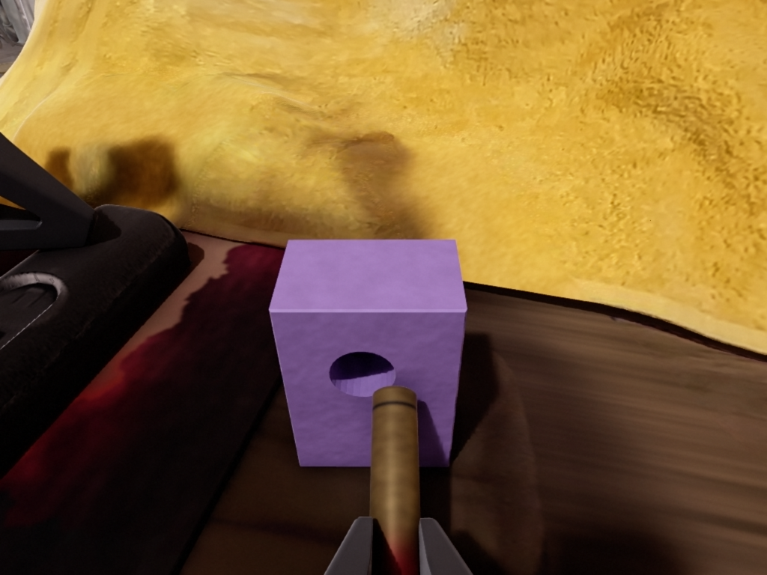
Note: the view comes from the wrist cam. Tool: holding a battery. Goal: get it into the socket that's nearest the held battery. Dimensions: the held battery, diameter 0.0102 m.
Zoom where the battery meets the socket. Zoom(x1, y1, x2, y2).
zoom(260, 265, 570, 575)
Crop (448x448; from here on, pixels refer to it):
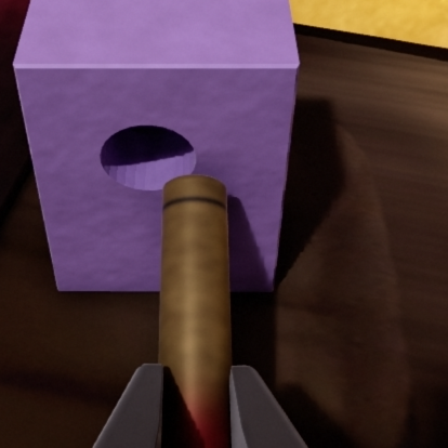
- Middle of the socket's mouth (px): (148, 159)
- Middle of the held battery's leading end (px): (194, 180)
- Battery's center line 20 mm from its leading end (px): (194, 307)
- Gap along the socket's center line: 3 mm
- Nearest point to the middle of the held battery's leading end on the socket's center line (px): (147, 172)
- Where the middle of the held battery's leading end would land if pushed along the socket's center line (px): (194, 166)
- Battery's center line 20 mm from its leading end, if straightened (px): (194, 290)
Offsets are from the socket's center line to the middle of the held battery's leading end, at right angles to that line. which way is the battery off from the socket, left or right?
right
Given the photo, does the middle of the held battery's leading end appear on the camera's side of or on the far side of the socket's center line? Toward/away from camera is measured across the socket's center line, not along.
Far side
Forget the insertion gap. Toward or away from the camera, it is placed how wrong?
Too far away from the camera
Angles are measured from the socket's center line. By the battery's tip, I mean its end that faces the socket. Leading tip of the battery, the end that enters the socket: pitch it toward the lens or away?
Away
